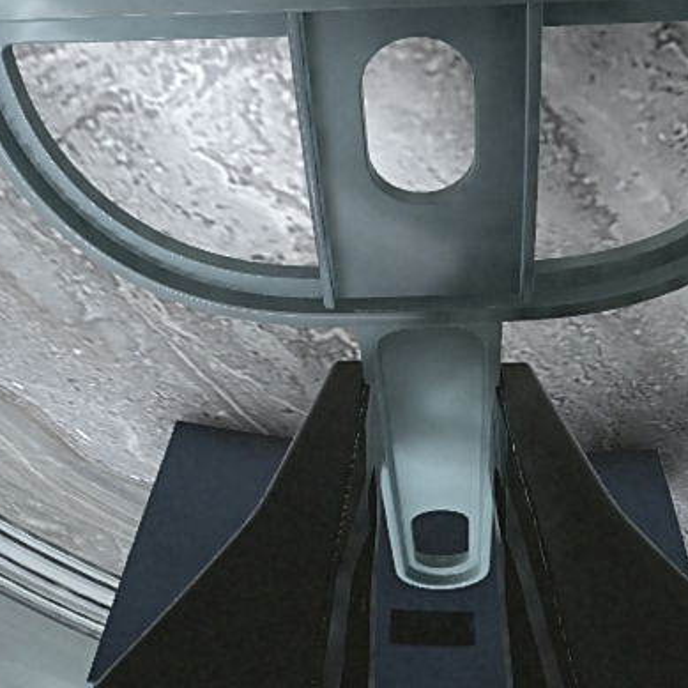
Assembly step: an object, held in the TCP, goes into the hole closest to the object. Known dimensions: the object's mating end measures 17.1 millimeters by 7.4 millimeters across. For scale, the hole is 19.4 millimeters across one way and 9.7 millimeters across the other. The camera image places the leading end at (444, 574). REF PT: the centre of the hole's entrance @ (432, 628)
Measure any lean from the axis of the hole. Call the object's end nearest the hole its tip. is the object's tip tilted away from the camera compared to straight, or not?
yes

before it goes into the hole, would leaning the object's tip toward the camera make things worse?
no

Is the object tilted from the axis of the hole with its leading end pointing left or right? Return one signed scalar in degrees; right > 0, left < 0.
7

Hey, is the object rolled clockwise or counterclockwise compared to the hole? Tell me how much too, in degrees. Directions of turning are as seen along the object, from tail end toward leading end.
counterclockwise, 1°

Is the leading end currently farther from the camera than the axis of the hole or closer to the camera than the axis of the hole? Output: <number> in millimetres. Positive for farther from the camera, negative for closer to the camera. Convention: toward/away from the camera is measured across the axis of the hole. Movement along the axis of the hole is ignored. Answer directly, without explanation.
-2
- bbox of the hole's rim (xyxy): [388, 608, 475, 646]
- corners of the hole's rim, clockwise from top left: (390, 608), (474, 611), (475, 646), (388, 643)
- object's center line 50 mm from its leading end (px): (431, 433)
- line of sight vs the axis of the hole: 23°
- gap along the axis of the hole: 34 mm
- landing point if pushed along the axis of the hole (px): (430, 634)
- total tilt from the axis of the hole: 8°
